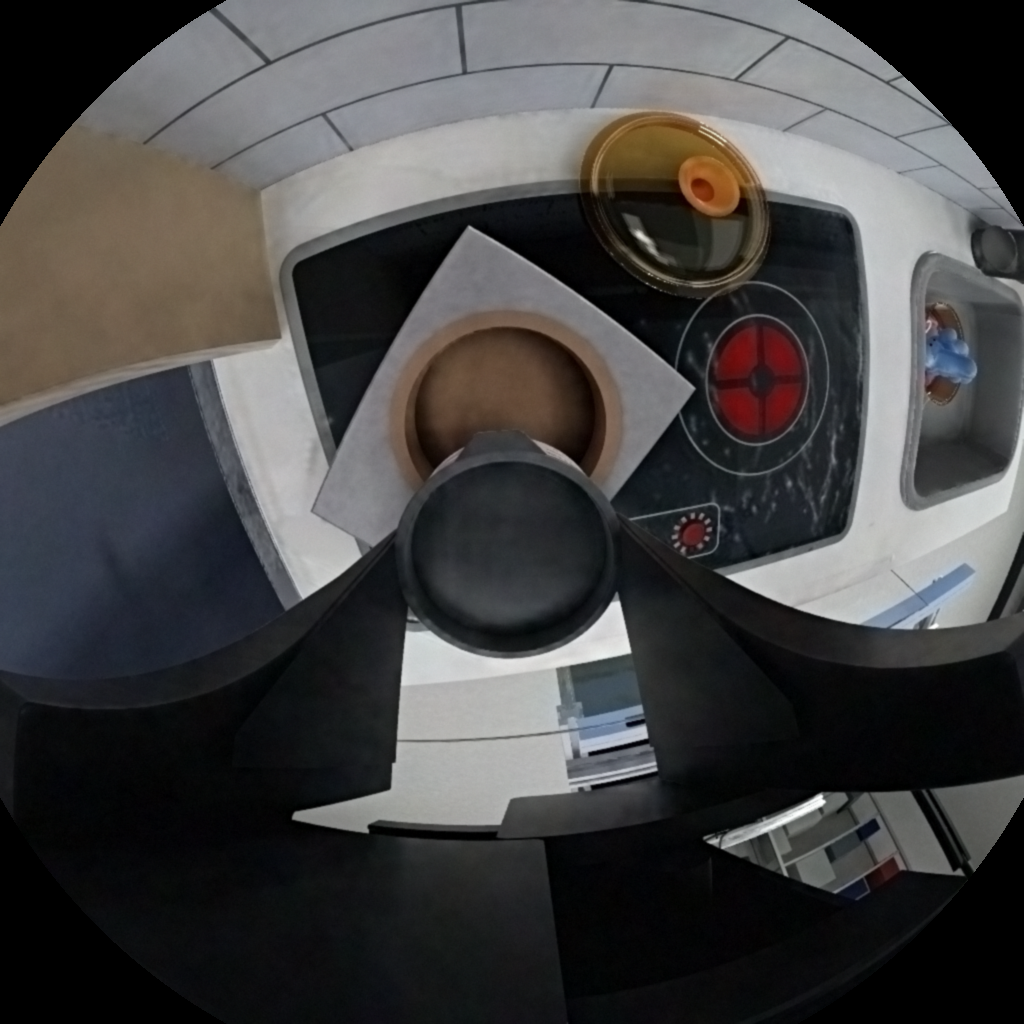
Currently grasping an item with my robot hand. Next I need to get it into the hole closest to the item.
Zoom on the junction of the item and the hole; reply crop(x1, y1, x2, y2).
crop(320, 140, 930, 750)
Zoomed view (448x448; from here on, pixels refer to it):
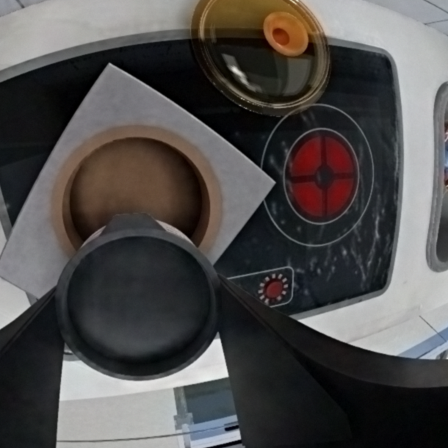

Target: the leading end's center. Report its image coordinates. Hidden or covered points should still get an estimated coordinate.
[138, 287]

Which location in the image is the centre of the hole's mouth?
[136, 212]

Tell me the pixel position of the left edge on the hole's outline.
[62, 217]

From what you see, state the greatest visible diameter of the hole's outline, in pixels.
148 px

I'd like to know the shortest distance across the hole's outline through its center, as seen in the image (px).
142 px

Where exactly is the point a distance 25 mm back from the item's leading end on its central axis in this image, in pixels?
[138, 310]

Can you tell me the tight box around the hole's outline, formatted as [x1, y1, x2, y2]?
[62, 136, 209, 280]

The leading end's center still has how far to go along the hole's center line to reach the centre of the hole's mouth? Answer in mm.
Hard to tell when looking along the axis: about 5 to 19 mm. A side view would help.

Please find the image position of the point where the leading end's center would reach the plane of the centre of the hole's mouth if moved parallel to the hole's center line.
[138, 278]

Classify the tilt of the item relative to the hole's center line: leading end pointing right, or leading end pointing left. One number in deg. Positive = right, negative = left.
0

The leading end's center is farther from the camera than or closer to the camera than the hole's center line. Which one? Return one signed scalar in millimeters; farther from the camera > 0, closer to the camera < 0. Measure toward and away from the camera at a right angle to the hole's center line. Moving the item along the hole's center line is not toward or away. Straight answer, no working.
33

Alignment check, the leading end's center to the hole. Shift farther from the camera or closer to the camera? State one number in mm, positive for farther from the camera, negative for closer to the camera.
-33

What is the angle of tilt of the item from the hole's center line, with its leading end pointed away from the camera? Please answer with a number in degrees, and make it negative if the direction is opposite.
7
